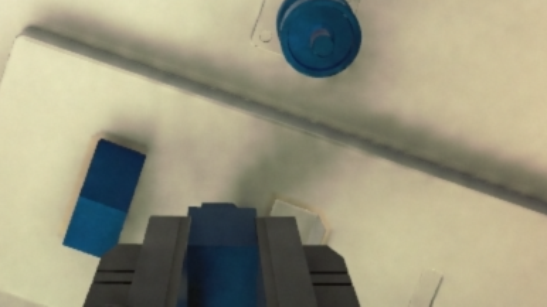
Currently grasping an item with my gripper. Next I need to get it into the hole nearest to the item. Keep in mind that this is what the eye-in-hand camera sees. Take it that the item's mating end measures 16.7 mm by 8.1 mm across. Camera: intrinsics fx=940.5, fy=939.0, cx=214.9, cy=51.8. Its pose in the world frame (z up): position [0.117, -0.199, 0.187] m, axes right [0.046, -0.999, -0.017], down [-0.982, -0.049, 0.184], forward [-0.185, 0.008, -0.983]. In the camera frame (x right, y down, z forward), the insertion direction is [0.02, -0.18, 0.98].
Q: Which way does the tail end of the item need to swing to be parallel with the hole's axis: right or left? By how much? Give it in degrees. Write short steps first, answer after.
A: Leading end at [222, 245]
20 mm back along its center line: [222, 292]
If it were straight, that would be at [221, 292]
The difference has a component of 1.1 px right
At about 6.08 px/mm, that's 1.1 / 6.08 = 0.2 mm
Its tail end leans asin(0.2 / 20) = 1° that way, so its leading end points left
Answer: left, 1 degree
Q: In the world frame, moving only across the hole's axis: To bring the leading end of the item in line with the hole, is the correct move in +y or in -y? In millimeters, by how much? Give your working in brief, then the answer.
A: Move right ≈ 11.7 mm, along [0.11, -0.99, 0.00]
Move away from the camera ≈ 5.5 mm, along [-0.99, -0.11, 0.00]
y: 11.7 × -0.99 + 5.5 × -0.11 = -12.2 mm
Answer: -y, 12.2 mm
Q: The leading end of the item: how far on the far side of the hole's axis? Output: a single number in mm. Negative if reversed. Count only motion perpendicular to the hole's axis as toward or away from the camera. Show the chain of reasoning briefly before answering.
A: Leading end at [222, 245], hole at [285, 255]
Gap along the axis ≈ 6.5 mm
Pushed straight in, it lands at [223, 232]
Its miss has a component of 26.8 px towards the camera
Scale that way ≈ 4.91 px/mm
Offset = 26.8 / 4.91 = 5.5 mm
Answer: -5.5
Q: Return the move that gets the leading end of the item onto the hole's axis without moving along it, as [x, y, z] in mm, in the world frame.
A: [-4.1, -12.3, 0.0]
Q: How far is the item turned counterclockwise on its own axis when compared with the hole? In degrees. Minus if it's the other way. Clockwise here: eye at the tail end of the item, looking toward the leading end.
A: 19
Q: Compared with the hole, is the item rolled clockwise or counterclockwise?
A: counterclockwise
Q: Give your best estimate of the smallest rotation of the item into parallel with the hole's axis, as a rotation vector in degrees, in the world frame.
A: [-1, 0, 0]
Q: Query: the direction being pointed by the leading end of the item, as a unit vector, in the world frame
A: [0.00, 0.01, -1.00]
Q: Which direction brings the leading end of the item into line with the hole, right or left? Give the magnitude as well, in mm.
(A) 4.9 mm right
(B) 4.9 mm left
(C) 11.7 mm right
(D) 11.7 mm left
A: C
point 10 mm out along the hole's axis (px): [288, 277]
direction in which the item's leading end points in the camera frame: [0.01, -0.19, 0.98]
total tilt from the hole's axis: 1 degree
